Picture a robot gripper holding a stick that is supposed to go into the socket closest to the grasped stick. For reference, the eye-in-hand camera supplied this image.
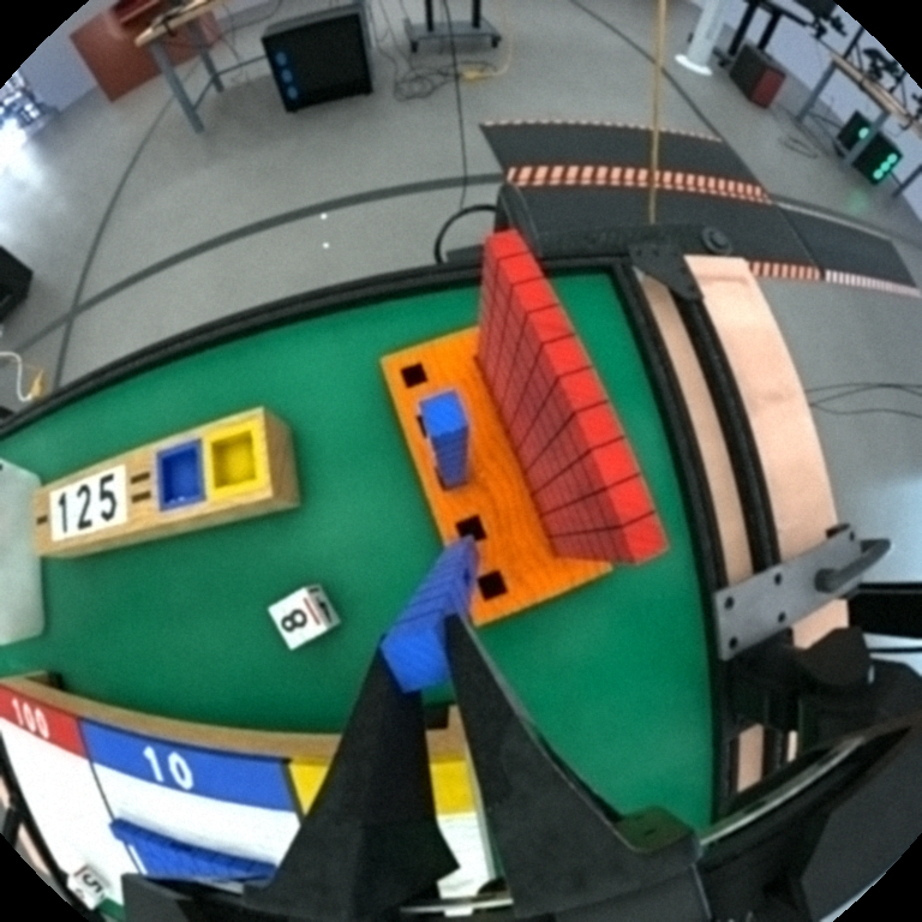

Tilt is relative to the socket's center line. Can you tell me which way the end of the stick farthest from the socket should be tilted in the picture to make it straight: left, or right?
Right
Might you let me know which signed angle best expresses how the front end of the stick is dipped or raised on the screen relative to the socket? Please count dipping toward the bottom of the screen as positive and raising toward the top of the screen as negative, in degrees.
-11°
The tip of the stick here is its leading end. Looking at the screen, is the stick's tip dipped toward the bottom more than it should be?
No
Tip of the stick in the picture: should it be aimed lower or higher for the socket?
lower
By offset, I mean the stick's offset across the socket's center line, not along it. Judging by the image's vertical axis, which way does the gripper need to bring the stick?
Up
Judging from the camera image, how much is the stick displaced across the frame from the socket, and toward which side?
4.1 mm toward the left
